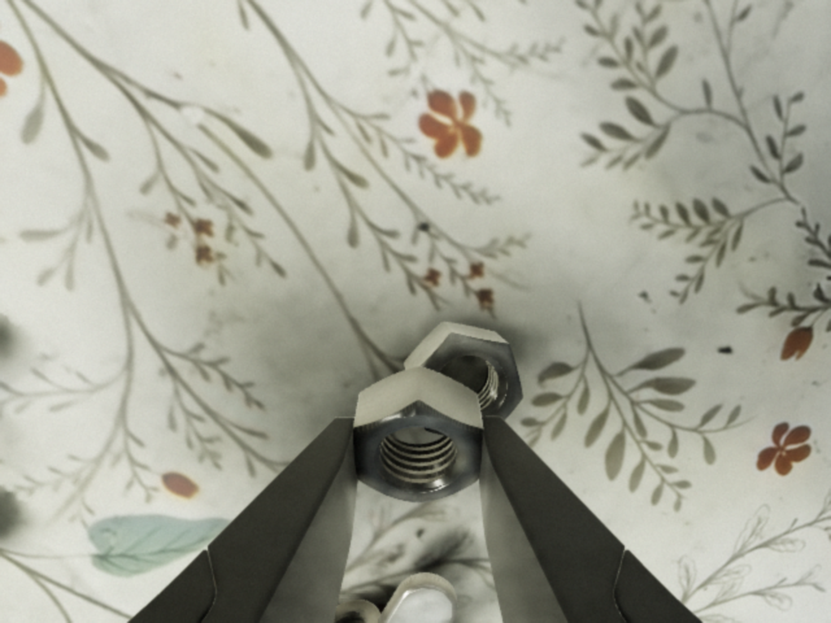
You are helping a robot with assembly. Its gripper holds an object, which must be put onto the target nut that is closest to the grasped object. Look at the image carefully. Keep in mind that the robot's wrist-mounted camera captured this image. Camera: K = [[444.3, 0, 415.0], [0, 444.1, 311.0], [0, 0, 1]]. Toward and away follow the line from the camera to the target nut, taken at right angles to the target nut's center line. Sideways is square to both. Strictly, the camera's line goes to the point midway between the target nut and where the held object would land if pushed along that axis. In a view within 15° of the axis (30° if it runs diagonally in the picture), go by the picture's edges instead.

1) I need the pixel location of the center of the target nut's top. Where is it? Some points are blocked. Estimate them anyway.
(468, 390)

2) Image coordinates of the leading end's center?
(418, 414)

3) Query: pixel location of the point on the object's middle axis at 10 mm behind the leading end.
(417, 452)

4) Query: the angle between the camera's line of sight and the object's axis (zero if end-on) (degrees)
43

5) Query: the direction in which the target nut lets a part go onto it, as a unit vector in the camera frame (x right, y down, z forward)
[-0.13, -0.22, 0.97]

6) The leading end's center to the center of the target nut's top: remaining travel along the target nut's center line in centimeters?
0.42 cm

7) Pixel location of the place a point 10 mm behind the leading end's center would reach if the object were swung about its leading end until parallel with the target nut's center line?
(425, 439)

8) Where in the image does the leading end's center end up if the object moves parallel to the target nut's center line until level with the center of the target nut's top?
(415, 405)

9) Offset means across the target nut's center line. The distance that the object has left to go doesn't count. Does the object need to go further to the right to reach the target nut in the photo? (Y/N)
Y

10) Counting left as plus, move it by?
-11.6 mm

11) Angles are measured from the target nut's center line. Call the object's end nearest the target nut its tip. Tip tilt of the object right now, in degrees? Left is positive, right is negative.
-14°

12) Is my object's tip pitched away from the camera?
No.

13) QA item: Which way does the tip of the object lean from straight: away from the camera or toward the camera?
The tip leans 12° toward the camera.
